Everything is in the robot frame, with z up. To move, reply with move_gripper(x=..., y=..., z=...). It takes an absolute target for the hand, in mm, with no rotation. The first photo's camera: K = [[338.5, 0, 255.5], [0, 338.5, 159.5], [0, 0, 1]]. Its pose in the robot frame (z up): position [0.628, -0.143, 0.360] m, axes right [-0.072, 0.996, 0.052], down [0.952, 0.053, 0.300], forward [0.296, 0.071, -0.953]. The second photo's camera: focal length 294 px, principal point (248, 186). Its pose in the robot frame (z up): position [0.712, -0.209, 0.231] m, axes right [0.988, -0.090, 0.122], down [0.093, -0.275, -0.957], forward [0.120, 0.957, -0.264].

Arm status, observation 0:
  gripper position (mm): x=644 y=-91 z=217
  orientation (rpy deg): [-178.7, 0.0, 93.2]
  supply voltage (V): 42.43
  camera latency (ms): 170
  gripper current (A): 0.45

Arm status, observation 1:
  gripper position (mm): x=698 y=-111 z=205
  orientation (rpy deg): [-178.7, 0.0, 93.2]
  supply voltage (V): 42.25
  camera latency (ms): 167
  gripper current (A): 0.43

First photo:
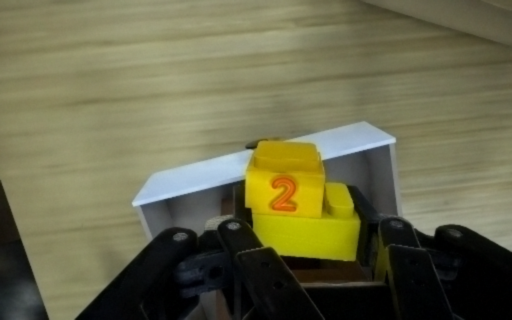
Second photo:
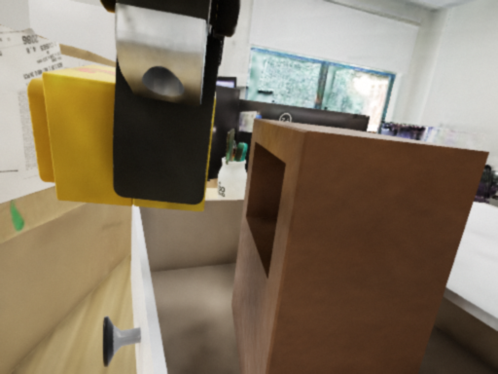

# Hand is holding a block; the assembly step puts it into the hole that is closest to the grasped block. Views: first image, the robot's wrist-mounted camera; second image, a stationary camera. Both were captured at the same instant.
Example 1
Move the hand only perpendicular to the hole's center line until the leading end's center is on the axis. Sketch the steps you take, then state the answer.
Now at x=698 y=-111 z=205
Move by x=0 y=-3 z=-19
x: 698 + 0 = 698
y: -111 - 3 = -114
z: 205 - 19 = 186
Final answer: move_gripper(x=698, y=-114, z=186)

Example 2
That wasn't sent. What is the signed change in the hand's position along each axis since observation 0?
x=54 y=-20 z=-12

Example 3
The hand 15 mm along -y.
move_gripper(x=698, y=-126, z=205)
